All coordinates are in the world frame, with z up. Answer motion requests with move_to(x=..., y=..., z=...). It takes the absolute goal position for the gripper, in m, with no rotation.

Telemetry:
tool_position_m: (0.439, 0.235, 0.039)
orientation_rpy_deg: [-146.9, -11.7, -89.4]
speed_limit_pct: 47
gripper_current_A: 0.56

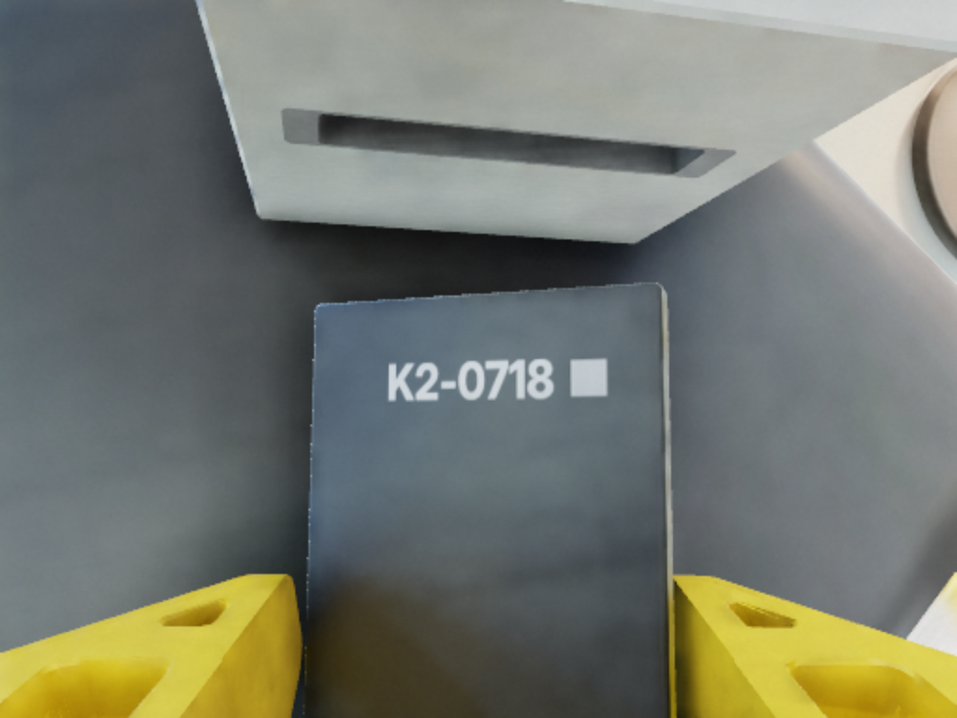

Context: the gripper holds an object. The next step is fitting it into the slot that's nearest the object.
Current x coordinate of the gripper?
0.439
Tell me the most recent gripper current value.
0.56 A
